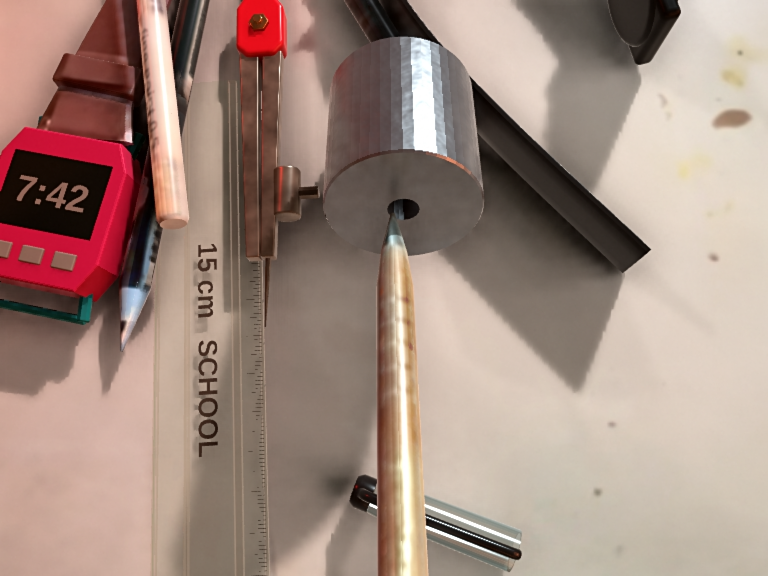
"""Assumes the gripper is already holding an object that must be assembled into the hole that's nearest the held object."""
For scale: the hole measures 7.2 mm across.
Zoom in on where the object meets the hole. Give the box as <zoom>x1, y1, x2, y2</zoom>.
<zoom>310, 150, 470, 310</zoom>
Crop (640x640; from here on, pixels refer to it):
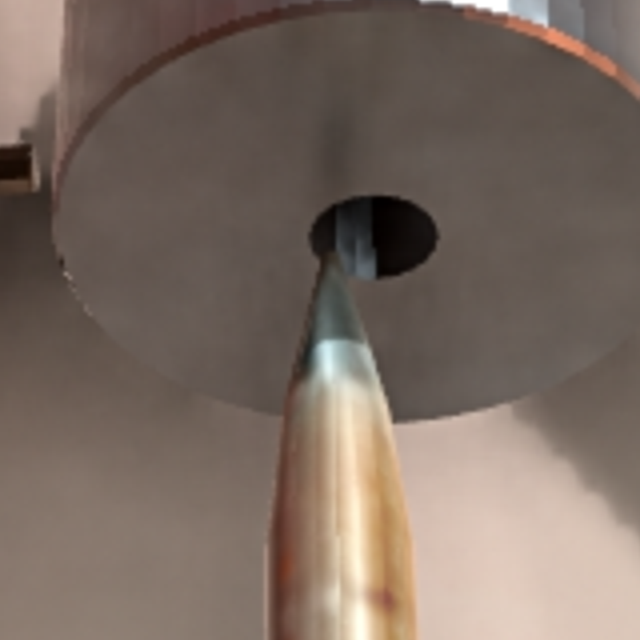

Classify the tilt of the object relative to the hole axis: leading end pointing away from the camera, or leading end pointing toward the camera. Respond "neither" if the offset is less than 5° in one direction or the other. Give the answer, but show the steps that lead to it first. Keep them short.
Leading end at [331, 257]
20 mm back along its center line: [337, 525]
If it were straight, that would be at [334, 559]
The difference has a component of 30.9 px toward the camera
At about 10.94 px/mm, that's 30.9 / 10.94 = 2.8 mm
Its rear end leans asin(2.8 / 20) = 8° that way, so its leading end points away from the camera
=> away
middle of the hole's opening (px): [373, 237]
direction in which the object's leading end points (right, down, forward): [-0.01, -0.75, 0.66]
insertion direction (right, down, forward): [0.00, -0.83, 0.55]
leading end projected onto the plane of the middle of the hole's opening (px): [331, 230]
